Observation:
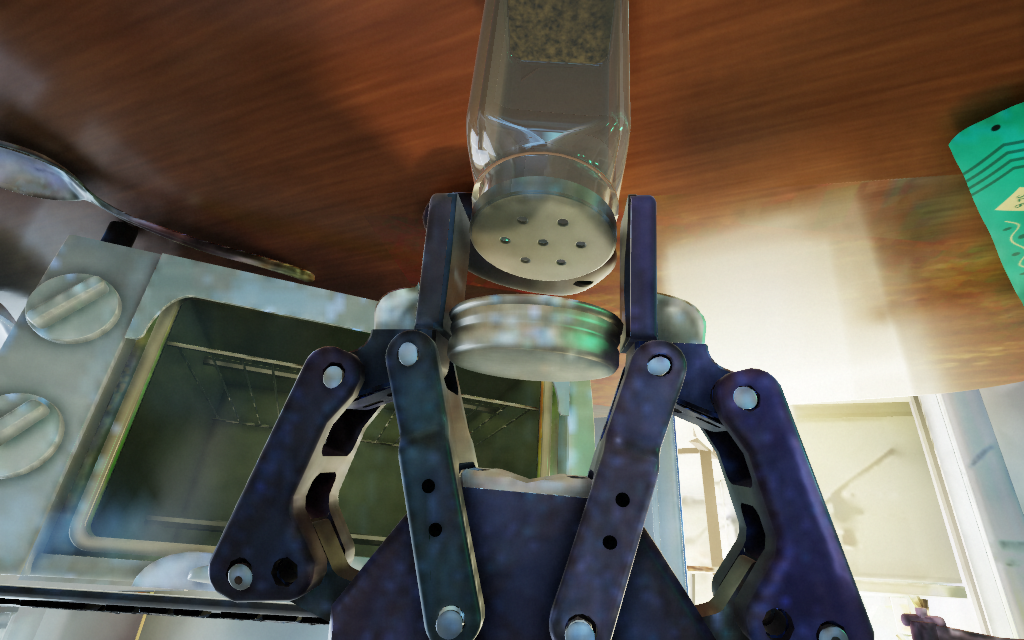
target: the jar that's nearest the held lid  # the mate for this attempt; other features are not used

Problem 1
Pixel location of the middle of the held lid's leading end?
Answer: (537, 322)
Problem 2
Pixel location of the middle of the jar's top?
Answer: (542, 243)
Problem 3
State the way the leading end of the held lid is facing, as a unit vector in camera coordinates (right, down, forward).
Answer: [0.06, -0.96, 0.27]
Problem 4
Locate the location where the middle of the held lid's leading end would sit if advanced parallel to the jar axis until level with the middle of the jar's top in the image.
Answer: (540, 248)
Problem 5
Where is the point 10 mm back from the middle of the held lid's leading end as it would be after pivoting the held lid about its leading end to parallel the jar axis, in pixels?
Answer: (535, 357)
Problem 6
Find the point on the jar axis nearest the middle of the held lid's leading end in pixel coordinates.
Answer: (538, 318)
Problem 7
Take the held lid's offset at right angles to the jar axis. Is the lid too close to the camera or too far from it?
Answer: Too far
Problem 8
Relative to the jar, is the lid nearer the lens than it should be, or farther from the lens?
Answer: Farther
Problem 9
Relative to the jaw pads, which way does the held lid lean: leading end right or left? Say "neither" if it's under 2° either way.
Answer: neither
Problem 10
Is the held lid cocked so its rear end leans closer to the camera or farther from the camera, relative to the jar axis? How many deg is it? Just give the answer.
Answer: 11° farther
